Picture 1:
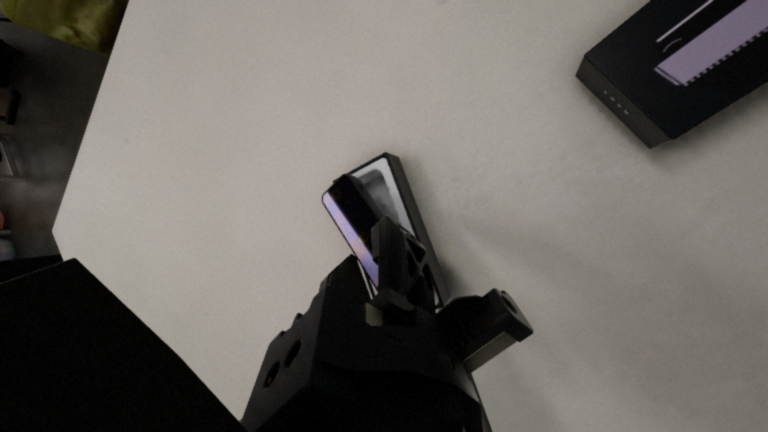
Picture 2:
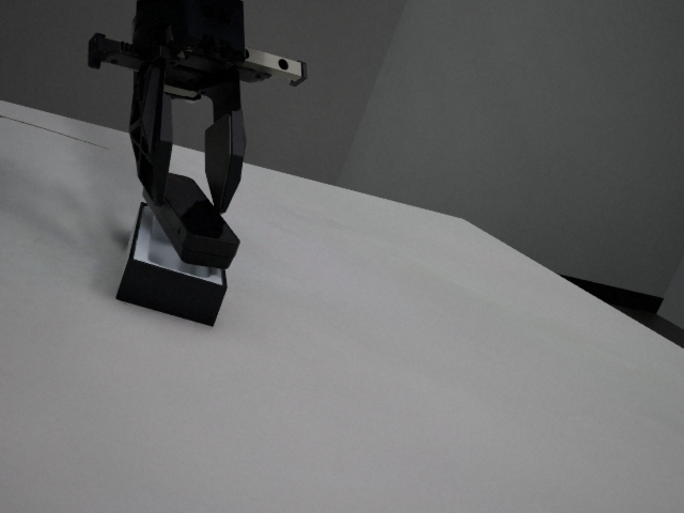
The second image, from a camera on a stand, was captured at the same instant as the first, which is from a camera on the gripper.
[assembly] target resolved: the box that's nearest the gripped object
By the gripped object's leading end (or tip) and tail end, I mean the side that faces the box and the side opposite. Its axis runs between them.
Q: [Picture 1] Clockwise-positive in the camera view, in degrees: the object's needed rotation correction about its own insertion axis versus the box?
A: 18°
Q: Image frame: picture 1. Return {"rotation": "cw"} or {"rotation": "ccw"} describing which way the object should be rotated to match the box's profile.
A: {"rotation": "cw"}
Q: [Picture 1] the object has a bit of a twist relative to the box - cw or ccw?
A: ccw
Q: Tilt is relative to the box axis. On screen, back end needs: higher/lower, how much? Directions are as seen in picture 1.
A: Lower, 4°
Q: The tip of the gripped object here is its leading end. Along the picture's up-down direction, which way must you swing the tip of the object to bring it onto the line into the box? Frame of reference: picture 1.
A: Upward
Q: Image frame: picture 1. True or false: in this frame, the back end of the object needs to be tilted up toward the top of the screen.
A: False
